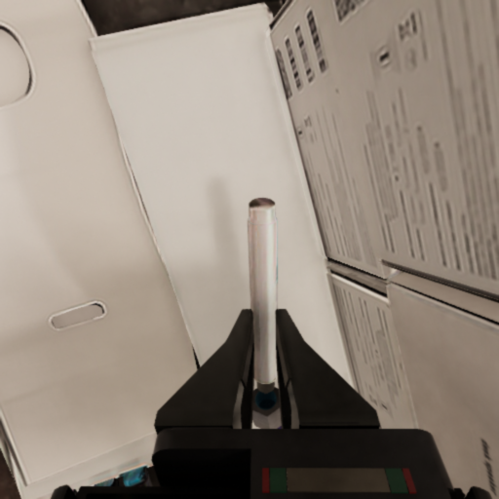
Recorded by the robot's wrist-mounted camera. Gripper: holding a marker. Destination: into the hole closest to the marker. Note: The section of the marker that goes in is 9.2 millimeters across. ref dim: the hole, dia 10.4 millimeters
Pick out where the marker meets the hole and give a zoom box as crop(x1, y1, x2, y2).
crop(230, 320, 330, 420)
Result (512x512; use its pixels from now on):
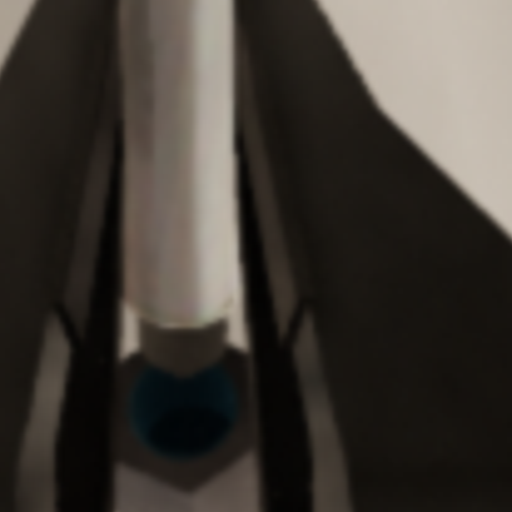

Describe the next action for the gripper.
Tilt the marker's back end 7° to the left and 13° nearer to the camera, pivoting on its leading end. Move the marker 0.6 mm to the left and 3.0 mm nearer to the camera. Then guide it straight in.

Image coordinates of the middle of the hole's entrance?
[183, 405]

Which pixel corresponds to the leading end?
[183, 374]

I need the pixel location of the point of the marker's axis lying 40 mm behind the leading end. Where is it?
[177, 69]

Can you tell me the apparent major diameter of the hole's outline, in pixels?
102 px

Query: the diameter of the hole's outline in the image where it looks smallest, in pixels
97 px

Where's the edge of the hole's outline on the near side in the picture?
[192, 454]

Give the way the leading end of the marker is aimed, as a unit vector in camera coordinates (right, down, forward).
[0.04, 0.89, 0.45]

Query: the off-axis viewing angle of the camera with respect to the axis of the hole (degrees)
28°

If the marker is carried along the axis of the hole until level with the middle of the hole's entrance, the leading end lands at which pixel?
[184, 377]
